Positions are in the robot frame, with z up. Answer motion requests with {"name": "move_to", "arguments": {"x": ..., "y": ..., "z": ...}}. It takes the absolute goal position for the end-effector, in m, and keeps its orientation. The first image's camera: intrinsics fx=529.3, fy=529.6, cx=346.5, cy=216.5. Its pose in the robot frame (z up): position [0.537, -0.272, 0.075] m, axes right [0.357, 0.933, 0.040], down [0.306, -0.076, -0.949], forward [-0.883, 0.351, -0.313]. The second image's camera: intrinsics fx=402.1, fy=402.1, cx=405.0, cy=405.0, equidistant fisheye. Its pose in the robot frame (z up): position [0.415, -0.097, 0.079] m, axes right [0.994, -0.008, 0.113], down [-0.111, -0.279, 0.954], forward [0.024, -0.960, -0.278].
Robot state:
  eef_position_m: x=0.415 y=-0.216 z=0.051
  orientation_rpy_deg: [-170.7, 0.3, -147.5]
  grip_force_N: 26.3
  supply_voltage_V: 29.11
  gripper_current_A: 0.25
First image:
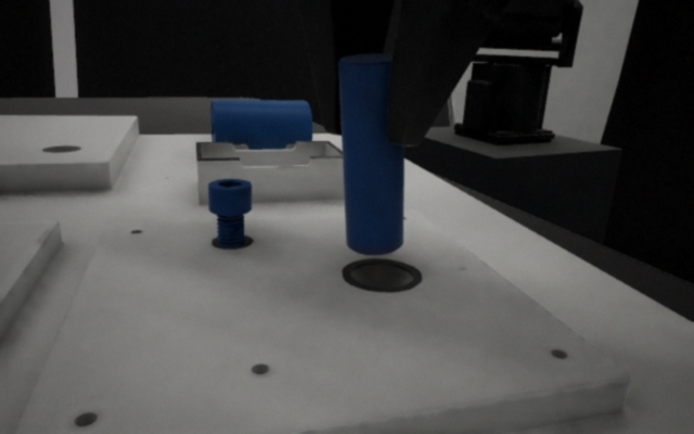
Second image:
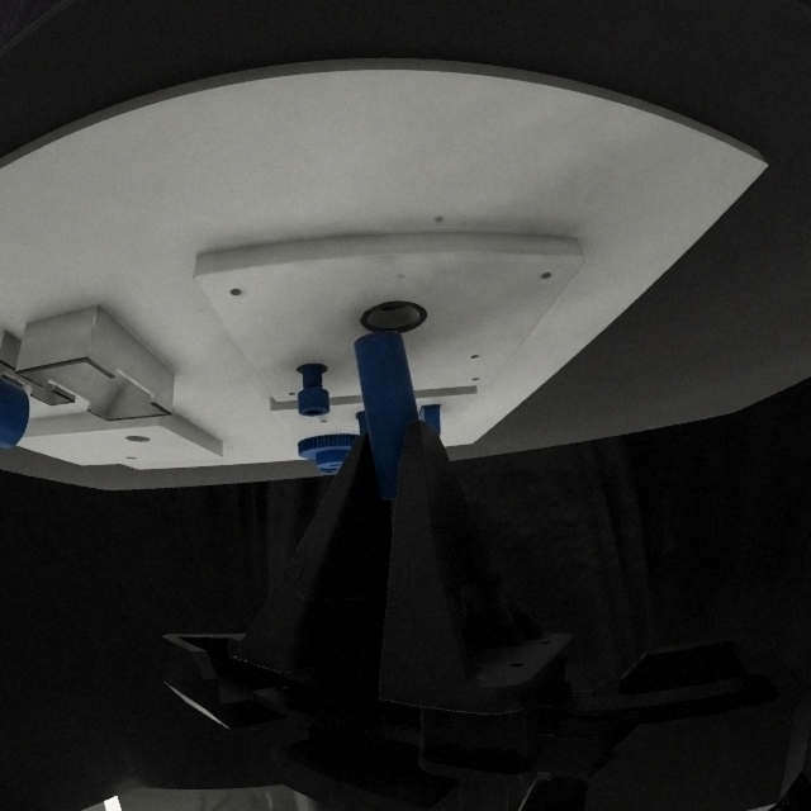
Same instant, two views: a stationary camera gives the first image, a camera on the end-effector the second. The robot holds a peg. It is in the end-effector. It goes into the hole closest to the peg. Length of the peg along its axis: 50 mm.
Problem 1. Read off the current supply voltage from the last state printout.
29.11 V
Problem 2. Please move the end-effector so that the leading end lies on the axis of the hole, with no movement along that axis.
{"name": "move_to", "arguments": {"x": 0.421, "y": -0.216, "z": 0.051}}
